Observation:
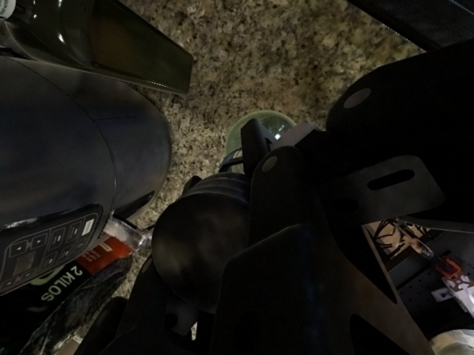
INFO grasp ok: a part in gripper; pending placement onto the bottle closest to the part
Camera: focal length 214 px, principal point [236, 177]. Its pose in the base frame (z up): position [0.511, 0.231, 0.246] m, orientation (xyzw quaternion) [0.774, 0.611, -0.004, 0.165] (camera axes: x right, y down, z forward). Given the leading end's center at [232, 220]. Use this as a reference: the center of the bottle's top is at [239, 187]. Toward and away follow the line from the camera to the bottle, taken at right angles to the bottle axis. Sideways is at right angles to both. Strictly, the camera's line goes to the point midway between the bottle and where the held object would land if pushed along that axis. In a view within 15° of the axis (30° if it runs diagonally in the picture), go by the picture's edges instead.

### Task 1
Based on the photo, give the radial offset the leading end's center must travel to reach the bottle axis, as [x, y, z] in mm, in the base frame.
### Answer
[-1.0, -4.3, 0.0]

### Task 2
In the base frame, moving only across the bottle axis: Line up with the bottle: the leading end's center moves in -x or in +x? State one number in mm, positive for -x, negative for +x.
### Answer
1.0

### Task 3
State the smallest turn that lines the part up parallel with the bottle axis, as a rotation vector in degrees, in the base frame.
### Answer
[0, -1, 0]

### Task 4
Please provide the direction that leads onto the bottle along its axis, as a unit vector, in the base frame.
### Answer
[0.00, 0.00, -1.00]

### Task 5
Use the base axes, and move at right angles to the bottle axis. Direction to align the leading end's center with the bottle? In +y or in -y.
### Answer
-y

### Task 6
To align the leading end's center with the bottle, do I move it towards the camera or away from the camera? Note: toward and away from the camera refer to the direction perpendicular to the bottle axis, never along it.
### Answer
Away

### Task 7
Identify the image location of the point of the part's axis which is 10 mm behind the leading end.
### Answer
[223, 239]

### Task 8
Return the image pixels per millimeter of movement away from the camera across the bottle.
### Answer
2.1

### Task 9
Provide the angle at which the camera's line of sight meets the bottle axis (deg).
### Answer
21

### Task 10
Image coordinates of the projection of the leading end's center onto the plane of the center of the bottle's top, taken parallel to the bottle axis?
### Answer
[249, 187]
